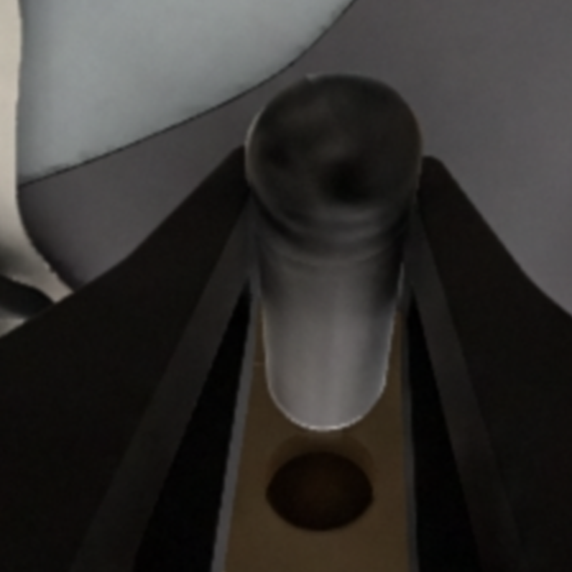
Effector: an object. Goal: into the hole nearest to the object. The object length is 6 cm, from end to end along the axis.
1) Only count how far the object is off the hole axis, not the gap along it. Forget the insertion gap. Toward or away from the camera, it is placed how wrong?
Too far away from the camera
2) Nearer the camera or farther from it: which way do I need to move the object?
Nearer the camera.
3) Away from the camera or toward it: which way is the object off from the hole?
away
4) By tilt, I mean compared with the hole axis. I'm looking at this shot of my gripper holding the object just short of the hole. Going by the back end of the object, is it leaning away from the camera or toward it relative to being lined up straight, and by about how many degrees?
Away from the camera, 4°
